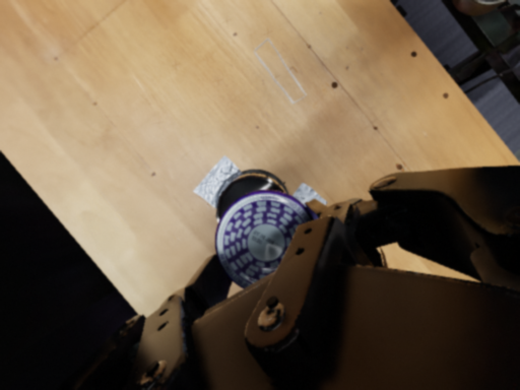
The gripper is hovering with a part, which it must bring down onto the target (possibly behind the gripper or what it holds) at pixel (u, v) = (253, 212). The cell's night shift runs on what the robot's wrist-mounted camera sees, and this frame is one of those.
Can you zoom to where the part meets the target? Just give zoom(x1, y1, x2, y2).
zoom(190, 80, 400, 290)
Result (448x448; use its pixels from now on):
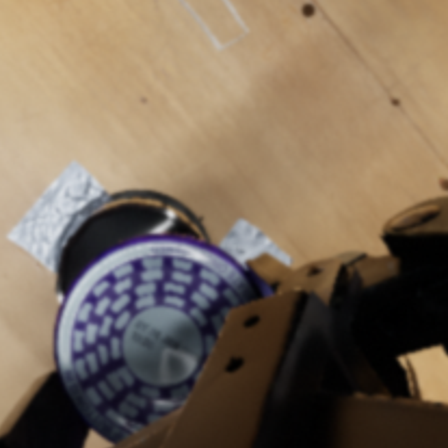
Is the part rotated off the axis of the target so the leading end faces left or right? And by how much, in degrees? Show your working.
Leading end at (163, 340)
10 mm back along its center line: (161, 348)
If it were straight, that would be at (165, 348)
The difference has a component of 4.1 px left
At about 3.47 px/mm, that's 4.1 / 3.47 = 1.2 mm
Its back end leans asin(1.2 / 10) = 7° that way, so its leading end points right
Answer: 7° right
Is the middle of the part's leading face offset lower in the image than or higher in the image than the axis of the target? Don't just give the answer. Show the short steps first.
Leading end at (163, 340), target at (135, 281)
Gap along the axis ≈ 28.2 mm
Pushed straight on, it lands at (159, 323)
Its miss has a component of 41.8 px toward the bottom of the picture
Scale that way ≈ 2.64 px/mm
Offset = 41.8 / 2.64 = 15.8 mm
Answer: Lower
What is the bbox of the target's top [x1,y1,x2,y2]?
[56, 203, 213, 359]
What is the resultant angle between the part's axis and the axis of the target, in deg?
7
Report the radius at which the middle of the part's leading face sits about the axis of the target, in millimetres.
18.4
